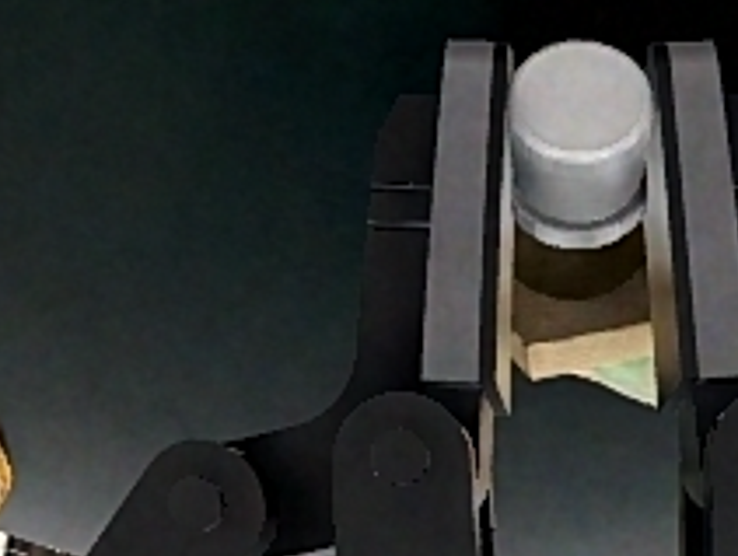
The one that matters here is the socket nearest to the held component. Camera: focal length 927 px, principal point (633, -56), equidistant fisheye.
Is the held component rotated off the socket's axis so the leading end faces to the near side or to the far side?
near side
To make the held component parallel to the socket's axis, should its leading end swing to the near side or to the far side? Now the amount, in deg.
6° to the far side
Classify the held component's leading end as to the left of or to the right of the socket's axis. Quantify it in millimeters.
0.3 mm right
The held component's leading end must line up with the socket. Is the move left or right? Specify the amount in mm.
0.3 mm left
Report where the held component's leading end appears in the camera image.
(577, 180)
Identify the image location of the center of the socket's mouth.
(572, 221)
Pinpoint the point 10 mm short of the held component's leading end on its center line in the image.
(578, 139)
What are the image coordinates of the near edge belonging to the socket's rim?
(567, 301)
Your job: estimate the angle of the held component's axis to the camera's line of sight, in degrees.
27
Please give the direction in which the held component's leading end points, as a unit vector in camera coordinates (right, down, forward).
[-0.07, 0.67, 0.74]
